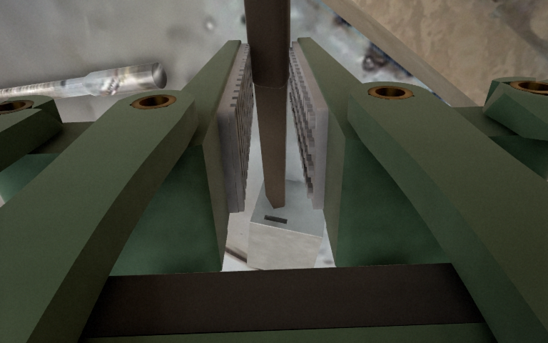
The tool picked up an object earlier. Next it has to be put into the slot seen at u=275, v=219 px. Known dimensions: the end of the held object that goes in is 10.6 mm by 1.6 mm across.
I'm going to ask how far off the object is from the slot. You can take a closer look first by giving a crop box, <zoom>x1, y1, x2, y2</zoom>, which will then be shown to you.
<zoom>200, 130, 310, 240</zoom>
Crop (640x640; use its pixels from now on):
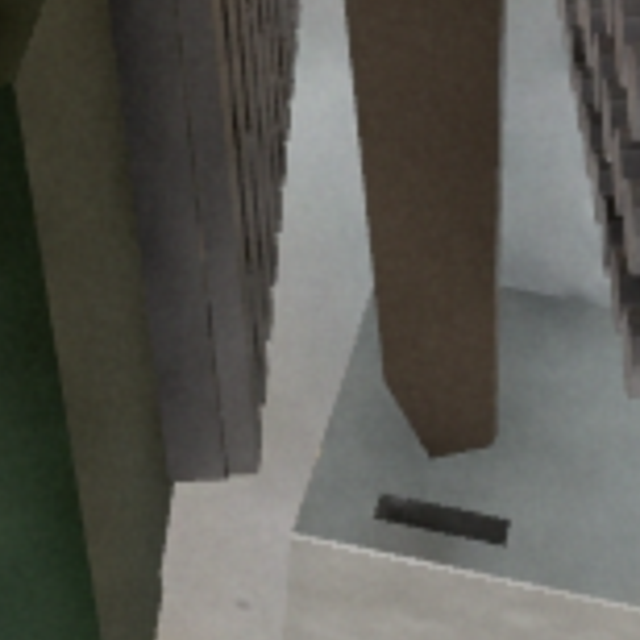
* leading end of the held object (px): (441, 454)
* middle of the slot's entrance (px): (442, 519)
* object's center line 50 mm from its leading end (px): (423, 41)
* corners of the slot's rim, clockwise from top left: (380, 492), (510, 519), (505, 546), (372, 518)
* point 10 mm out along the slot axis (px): (452, 445)
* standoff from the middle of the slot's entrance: 3 mm
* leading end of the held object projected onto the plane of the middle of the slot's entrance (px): (438, 473)
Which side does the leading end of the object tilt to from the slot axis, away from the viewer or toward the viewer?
away
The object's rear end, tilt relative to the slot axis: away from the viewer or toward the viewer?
toward
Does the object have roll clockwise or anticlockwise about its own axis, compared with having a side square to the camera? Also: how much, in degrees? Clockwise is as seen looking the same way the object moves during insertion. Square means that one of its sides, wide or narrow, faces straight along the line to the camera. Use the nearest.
clockwise, 19 deg
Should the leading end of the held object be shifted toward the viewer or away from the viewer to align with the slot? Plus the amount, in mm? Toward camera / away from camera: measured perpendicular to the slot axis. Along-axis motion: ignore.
toward, 5 mm
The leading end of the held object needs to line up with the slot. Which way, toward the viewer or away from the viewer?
toward
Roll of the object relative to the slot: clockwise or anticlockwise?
clockwise
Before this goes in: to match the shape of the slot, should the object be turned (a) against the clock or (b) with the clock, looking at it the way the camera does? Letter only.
a
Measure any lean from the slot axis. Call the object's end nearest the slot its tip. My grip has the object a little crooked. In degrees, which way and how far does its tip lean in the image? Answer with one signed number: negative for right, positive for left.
-6°
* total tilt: 8 deg
